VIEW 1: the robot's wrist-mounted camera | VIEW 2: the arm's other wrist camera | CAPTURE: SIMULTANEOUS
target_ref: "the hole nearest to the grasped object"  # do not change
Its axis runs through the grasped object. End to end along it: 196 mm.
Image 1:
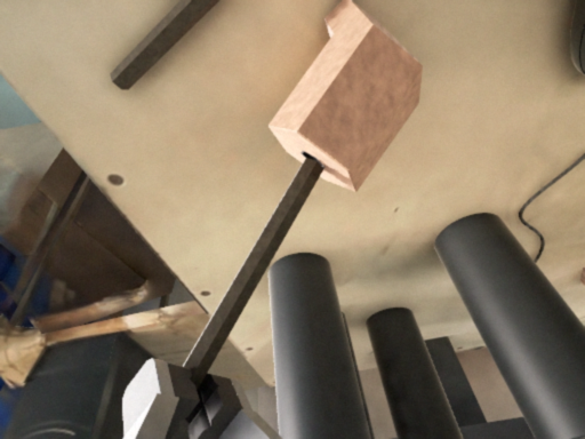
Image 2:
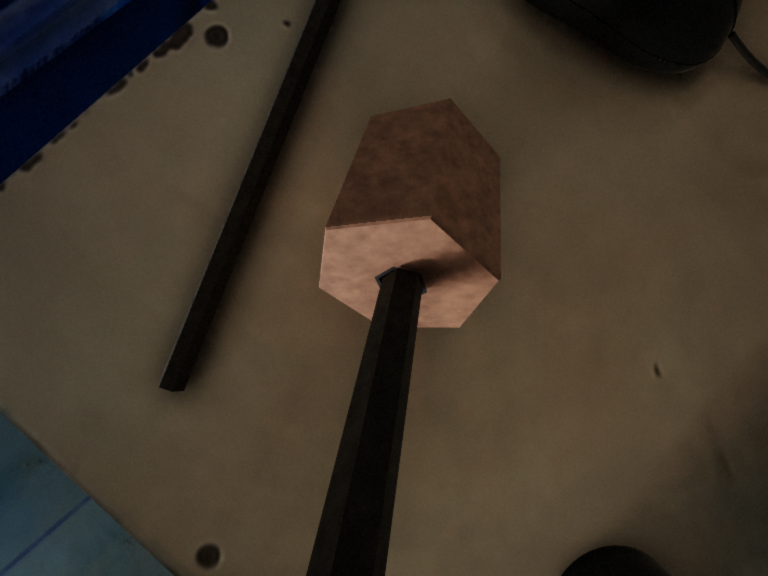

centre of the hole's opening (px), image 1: (312, 159)
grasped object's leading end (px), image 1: (313, 164)
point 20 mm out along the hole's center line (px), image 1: (286, 197)
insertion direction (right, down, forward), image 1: [0.58, -0.82, 0.03]
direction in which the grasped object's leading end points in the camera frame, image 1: [0.49, -0.85, 0.18]
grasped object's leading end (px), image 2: (402, 284)
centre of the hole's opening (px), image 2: (401, 284)
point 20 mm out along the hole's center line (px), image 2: (386, 355)
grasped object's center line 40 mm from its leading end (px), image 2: (371, 446)
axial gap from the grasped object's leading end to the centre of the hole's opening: 2 mm
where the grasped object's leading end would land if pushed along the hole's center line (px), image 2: (403, 278)
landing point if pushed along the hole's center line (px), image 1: (316, 161)

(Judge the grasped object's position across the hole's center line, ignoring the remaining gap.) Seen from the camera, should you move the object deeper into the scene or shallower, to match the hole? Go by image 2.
Deeper

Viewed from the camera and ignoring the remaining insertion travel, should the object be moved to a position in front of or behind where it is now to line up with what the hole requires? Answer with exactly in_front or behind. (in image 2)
behind

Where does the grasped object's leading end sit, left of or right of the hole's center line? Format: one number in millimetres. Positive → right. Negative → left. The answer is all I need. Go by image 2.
0

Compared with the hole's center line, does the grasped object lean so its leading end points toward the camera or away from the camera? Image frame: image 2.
away

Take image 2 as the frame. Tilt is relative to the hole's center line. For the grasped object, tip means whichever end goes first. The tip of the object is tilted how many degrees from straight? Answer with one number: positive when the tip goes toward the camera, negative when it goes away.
-10°

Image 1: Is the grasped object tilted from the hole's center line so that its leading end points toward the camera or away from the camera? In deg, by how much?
away, 9°

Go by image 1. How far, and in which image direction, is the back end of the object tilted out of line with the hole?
5° to the right

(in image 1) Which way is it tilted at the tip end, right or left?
left
